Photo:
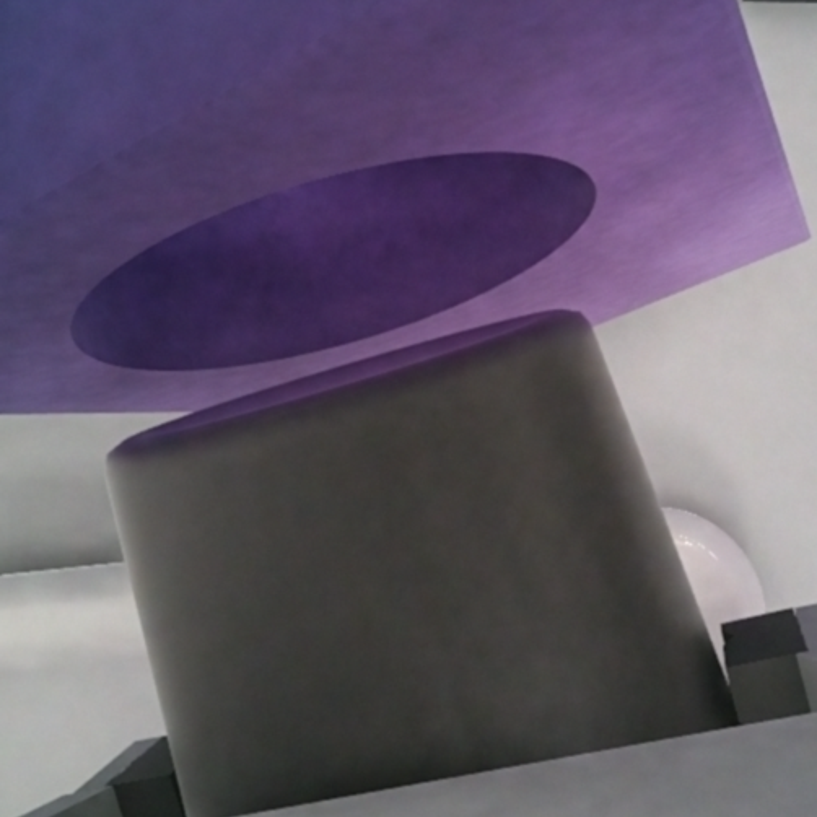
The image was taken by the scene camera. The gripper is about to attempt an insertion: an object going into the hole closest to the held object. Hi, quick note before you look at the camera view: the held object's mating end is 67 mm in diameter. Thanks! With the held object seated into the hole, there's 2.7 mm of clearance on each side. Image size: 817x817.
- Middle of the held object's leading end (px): [350, 370]
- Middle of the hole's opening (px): [350, 280]
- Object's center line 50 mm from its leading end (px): [463, 731]
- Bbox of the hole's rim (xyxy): [70, 151, 596, 370]
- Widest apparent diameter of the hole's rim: 544 px
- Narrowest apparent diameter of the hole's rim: 166 px
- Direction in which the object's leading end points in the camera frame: [-0.28, -0.95, -0.12]
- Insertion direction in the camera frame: [-0.32, -0.94, 0.13]
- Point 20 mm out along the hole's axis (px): [393, 415]
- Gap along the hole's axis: 14.4 mm
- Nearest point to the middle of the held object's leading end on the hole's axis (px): [381, 377]
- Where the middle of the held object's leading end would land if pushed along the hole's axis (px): [317, 264]

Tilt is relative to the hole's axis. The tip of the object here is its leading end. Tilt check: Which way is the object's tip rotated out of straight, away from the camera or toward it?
The tip is rotated 14° toward the camera.

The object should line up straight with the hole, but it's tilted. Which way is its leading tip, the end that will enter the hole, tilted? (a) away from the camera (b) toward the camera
b

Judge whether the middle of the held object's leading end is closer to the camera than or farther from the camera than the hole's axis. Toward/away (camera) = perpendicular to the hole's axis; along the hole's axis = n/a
Closer

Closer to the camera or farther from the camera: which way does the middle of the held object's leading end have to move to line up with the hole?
Farther

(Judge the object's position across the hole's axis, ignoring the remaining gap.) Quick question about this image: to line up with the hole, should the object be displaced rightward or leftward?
It should be displaced rightward.
